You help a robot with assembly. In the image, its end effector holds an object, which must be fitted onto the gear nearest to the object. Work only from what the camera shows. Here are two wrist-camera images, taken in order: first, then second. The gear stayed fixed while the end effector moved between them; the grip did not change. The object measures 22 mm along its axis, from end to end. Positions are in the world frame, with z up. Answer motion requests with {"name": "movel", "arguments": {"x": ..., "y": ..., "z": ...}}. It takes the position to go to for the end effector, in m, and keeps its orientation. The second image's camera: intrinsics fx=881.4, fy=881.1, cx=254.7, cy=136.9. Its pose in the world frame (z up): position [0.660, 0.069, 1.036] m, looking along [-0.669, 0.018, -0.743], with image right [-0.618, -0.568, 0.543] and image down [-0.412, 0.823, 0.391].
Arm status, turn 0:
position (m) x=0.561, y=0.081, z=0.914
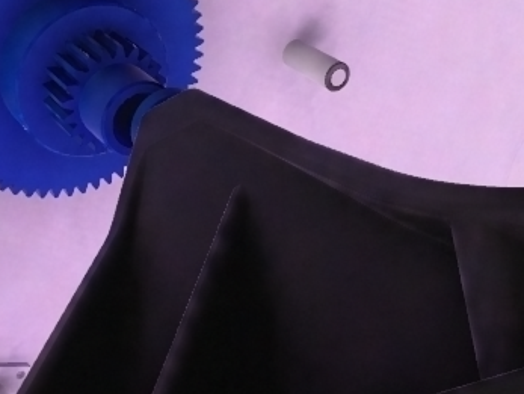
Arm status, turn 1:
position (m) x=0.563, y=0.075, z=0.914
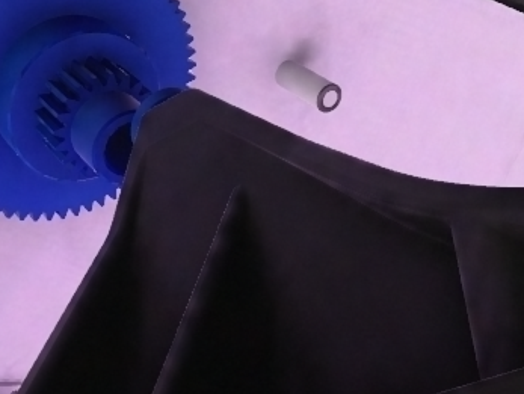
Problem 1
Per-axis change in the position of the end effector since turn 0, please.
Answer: x=0.002, y=-0.006, z=0.000
